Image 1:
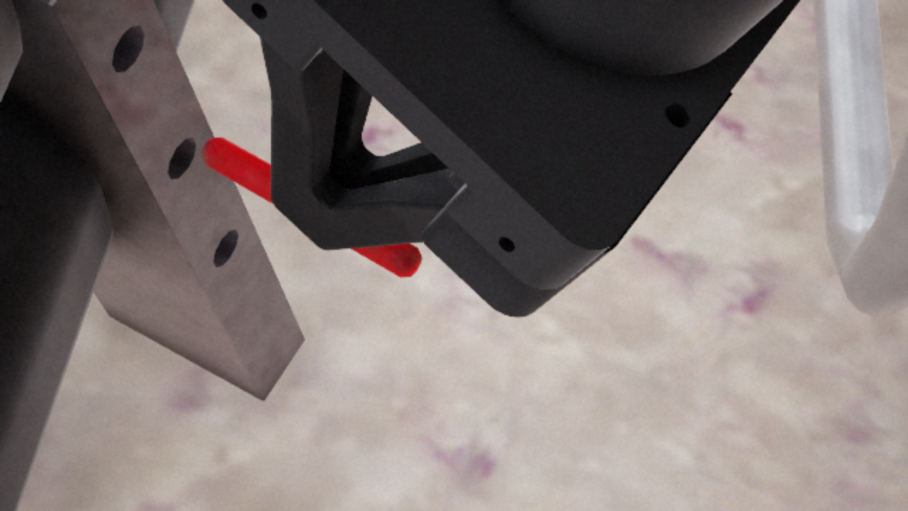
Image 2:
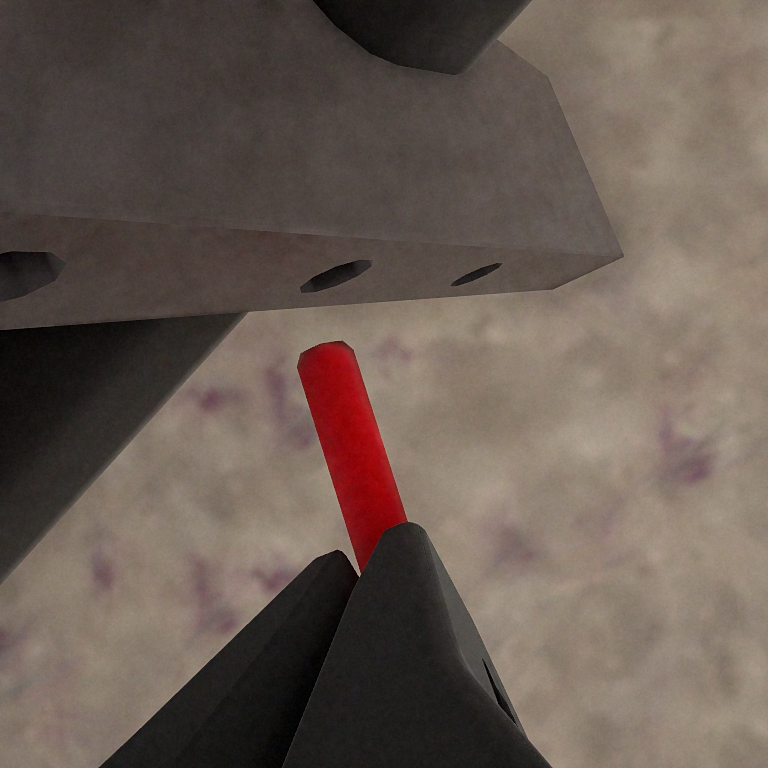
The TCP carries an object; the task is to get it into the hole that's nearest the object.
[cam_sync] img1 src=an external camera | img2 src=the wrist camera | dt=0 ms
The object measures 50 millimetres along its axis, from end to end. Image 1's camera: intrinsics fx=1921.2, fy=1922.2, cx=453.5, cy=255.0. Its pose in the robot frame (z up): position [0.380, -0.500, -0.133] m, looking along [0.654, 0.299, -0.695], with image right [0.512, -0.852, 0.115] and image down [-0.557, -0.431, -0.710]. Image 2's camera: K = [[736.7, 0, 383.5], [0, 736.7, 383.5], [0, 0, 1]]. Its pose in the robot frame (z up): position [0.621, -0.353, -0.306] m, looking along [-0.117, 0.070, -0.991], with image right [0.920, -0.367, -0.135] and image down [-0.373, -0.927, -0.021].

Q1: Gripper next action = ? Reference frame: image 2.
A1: Swing the object's tail end 4° right, pivoting on its leading end. Move the object 4 mm right and 9 mm away from the camera. Then push it straight in.
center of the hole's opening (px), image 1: (182,158)
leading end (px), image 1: (207,147)
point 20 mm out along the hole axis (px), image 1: (265,201)
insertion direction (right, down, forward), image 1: [-0.85, -0.43, 0.30]
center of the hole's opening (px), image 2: (336,276)
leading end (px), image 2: (320,343)
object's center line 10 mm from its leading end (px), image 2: (349,436)
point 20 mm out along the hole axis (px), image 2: (400,438)
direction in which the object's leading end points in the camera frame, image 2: [-0.30, -0.95, 0.07]
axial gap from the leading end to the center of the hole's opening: 8 mm
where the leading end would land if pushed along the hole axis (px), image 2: (292,272)
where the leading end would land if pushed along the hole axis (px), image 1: (173,130)
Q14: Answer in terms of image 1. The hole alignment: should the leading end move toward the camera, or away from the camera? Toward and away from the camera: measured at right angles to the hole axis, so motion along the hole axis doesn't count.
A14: away
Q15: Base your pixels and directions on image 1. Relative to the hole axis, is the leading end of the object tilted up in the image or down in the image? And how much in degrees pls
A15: 2° up
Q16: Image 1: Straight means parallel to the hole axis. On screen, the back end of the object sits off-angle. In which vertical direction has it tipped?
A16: Down
